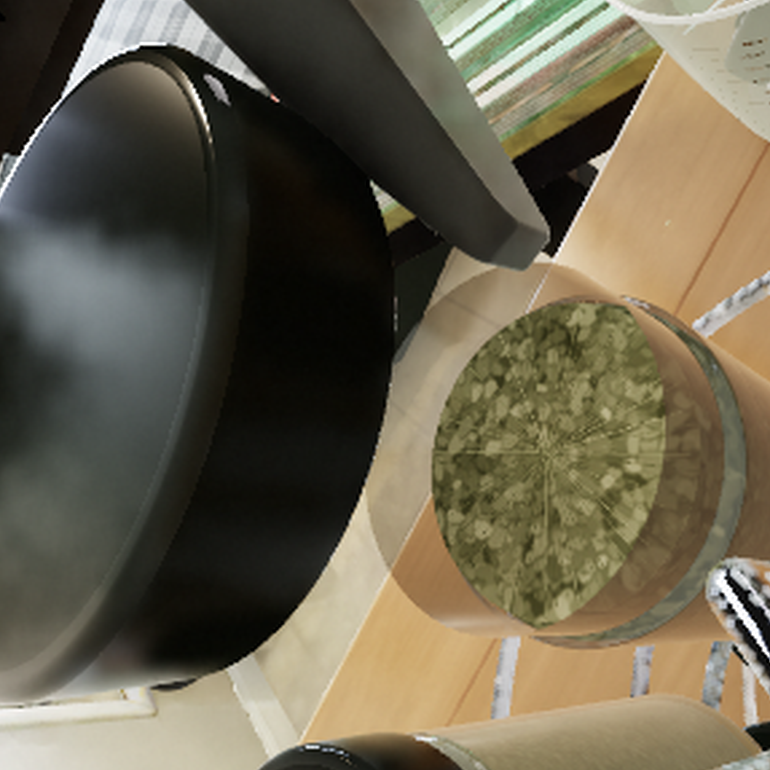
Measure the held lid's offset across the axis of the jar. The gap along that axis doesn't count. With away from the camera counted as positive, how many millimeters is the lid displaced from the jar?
5 mm

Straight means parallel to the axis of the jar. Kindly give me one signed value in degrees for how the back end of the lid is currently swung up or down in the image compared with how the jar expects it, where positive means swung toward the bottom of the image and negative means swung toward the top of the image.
+3°

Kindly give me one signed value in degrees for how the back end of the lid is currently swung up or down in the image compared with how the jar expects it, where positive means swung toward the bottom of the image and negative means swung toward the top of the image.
+3°

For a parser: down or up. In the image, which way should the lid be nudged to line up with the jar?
up

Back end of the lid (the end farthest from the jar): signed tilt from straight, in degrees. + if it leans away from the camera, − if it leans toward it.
-4°
